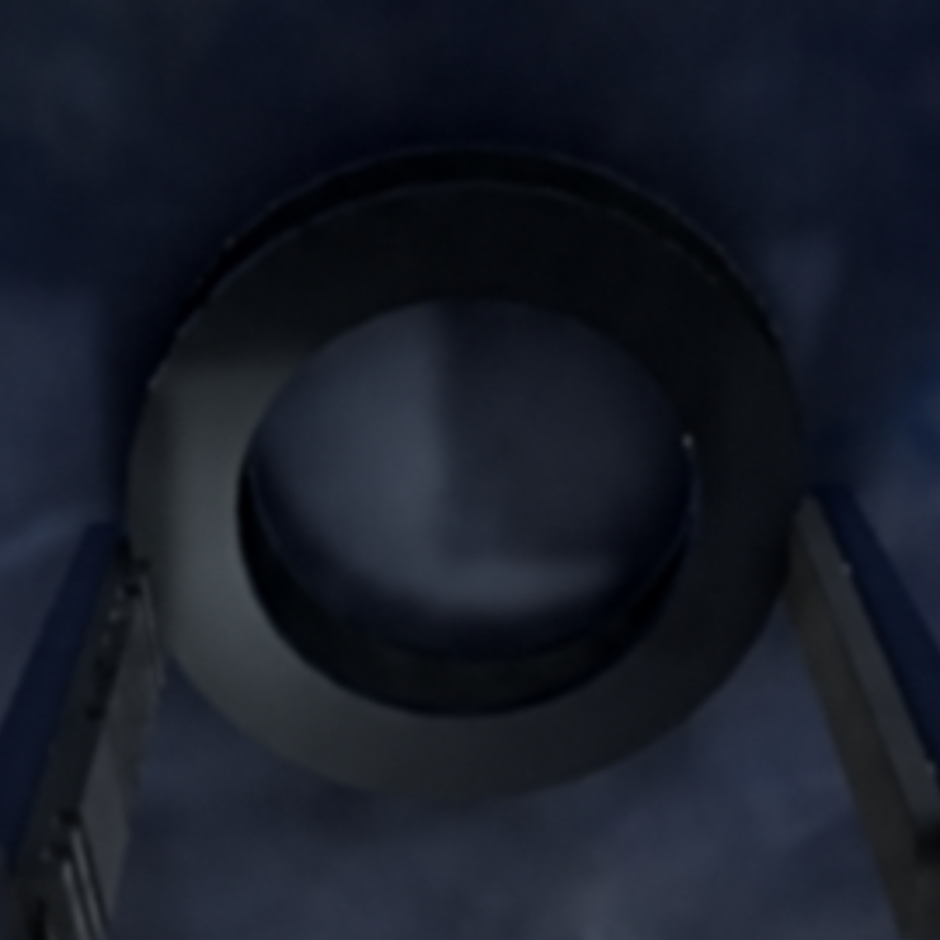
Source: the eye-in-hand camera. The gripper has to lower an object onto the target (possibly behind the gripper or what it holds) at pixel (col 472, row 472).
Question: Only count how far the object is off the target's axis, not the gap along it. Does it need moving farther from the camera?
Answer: No.

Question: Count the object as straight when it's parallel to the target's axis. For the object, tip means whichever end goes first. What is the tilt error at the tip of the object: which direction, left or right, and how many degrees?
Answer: Left, 5°

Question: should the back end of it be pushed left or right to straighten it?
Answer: left

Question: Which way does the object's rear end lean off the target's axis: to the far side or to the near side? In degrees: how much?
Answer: Near side, 1°

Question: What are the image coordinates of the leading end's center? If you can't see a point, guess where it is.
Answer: (467,510)

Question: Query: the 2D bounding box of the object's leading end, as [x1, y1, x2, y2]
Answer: [129, 180, 795, 788]

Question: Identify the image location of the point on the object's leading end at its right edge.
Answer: (794,522)

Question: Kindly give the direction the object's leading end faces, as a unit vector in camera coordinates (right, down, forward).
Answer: [-0.13, -0.45, 0.88]

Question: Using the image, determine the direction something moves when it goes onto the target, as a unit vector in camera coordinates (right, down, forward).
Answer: [-0.03, -0.47, 0.88]

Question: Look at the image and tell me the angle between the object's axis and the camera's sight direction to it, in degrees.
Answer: 26°

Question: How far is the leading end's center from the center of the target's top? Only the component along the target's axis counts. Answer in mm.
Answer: 4.5 mm

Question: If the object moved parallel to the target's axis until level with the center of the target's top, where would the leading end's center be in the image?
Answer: (468,489)
